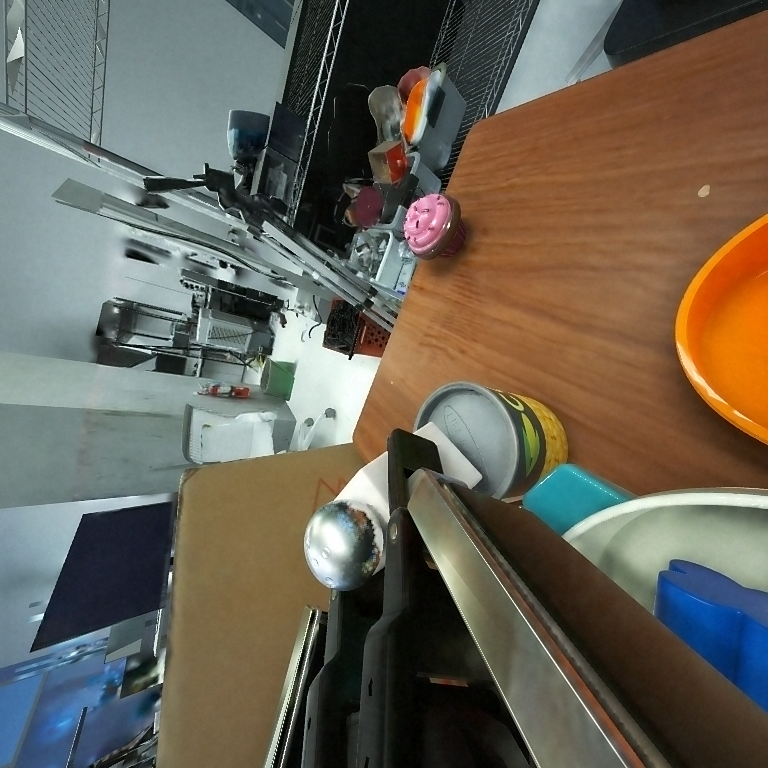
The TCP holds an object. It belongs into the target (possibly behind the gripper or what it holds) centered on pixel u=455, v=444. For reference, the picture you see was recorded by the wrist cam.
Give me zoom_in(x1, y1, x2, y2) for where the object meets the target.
zoom_in(130, 250, 550, 670)
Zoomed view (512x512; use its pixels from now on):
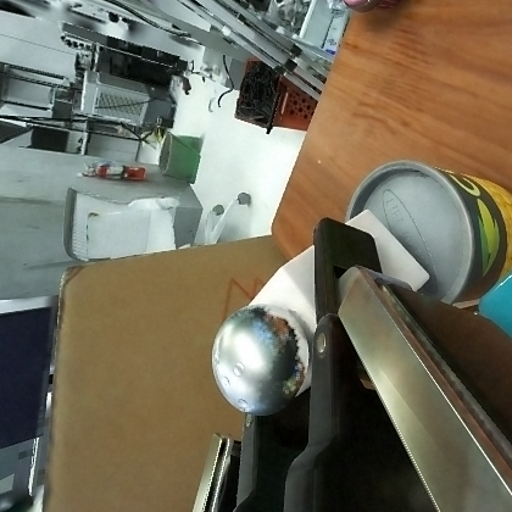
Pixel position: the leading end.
[372, 265]
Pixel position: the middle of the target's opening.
[396, 236]
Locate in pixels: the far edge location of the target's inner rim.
[348, 240]
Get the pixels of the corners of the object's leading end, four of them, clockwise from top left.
[368, 207], [432, 275], [376, 320], [323, 256]
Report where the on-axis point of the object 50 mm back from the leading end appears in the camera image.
[299, 324]
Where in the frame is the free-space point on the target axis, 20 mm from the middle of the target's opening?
[363, 236]
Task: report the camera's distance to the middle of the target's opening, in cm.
15.2 cm
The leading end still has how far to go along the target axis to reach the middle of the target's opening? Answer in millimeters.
8.0 mm
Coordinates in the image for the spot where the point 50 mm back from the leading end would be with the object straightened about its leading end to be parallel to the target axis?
[269, 271]
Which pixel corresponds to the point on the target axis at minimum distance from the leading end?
[383, 236]
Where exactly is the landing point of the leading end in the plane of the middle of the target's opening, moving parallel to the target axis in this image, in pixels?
[385, 264]
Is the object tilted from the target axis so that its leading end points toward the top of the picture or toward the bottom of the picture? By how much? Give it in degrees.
up, 18°
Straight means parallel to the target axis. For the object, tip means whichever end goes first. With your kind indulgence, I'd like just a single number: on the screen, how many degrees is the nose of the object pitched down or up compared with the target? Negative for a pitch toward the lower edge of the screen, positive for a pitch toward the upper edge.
+18°
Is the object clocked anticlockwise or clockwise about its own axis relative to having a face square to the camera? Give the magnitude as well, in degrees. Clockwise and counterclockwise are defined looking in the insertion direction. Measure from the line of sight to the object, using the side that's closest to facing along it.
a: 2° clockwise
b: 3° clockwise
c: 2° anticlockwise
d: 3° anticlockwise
d
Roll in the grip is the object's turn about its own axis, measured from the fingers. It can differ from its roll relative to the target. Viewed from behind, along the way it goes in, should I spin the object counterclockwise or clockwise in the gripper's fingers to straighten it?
counterclockwise
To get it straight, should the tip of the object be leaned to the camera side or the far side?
Lean it 14° to the camera side.
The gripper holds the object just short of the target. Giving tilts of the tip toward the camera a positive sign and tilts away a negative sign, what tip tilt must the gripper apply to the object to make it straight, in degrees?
+14°
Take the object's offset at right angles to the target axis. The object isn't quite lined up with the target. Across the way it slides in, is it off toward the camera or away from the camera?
away
